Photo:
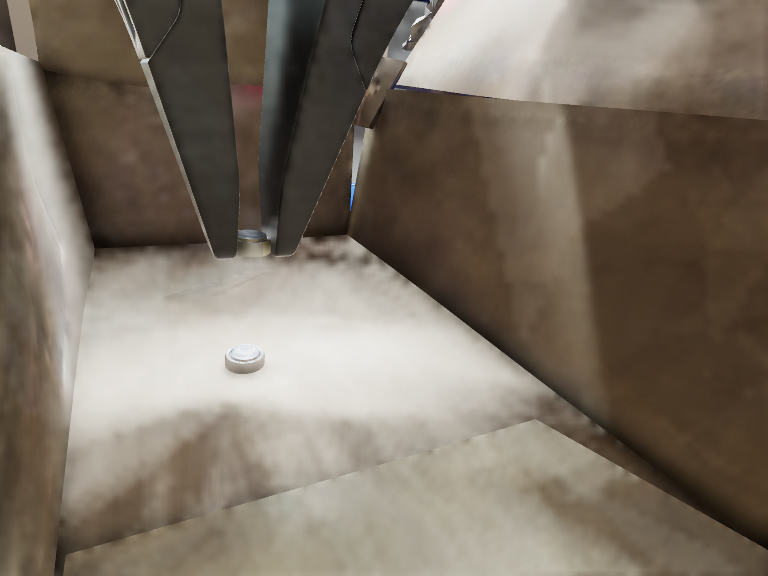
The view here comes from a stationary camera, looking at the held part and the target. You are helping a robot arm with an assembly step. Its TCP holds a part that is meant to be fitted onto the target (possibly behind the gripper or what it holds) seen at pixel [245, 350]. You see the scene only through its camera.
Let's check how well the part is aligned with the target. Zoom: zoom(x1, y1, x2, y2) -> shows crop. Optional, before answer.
zoom(120, 170, 330, 380)
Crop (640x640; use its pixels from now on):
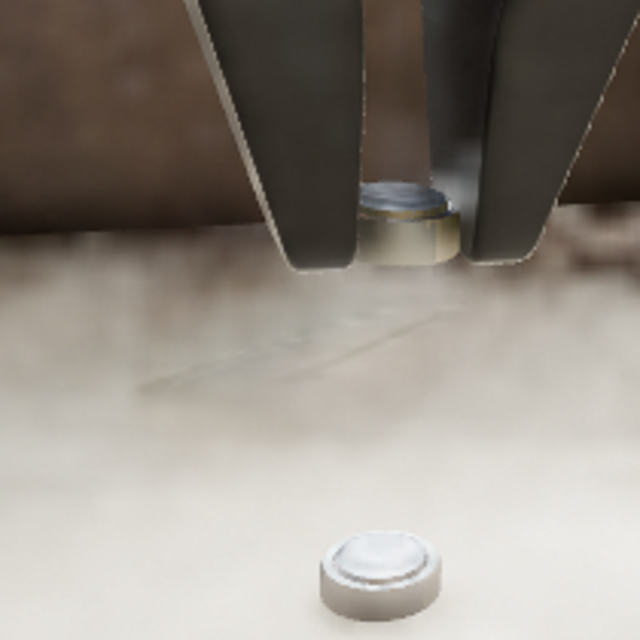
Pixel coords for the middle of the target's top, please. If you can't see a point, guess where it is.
(381, 551)
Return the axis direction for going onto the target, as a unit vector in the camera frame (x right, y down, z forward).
[-0.12, 0.91, 0.40]
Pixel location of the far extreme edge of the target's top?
(381, 521)
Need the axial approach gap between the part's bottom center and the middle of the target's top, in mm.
25
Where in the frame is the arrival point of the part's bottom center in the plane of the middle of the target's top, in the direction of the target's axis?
(394, 562)
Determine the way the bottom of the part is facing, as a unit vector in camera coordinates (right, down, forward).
[-0.13, 0.92, 0.38]
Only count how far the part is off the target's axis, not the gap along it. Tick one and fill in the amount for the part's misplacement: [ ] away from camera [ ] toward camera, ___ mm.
Toward camera, 2 mm
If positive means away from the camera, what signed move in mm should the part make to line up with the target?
+2 mm
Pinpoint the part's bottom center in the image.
(395, 245)
